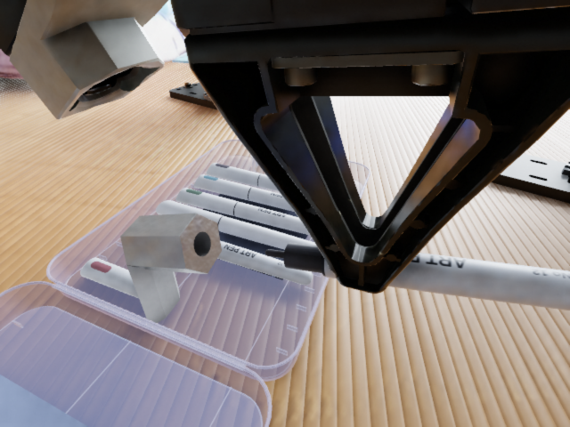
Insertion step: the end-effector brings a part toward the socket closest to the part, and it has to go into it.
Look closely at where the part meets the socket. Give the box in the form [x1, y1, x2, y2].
[140, 130, 360, 350]
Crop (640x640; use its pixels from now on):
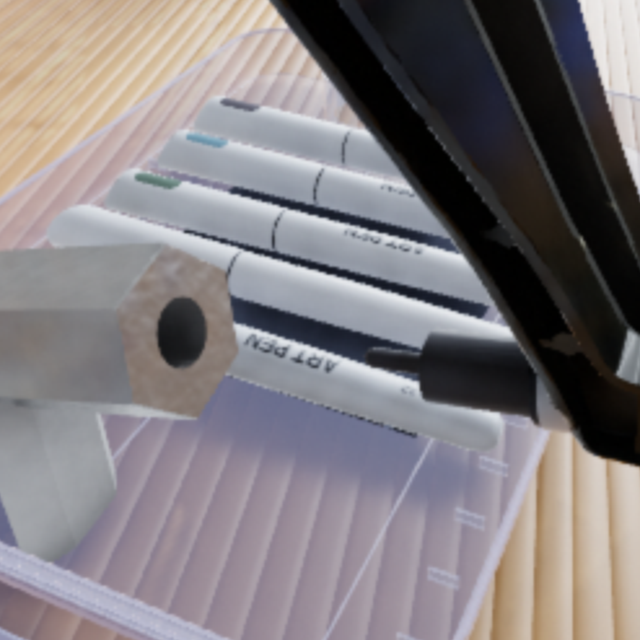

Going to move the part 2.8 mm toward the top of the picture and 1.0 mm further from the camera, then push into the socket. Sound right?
Not yet. Tilt the part's tail end 5° toward the top of the picture and 4° nearer to the camera, pivoting on its leading end. Then make that move, and guide it straight in.

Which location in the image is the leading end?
x=365, y=356

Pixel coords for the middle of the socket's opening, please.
x=182, y=332

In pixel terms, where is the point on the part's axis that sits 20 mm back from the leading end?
x=514, y=374

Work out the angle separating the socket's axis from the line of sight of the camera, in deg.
48°

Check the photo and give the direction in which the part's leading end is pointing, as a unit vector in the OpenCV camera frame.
[-0.91, -0.05, 0.41]

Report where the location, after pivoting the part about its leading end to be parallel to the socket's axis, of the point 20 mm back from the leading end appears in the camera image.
x=511, y=360

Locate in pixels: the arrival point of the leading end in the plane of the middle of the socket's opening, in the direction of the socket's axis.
x=176, y=352
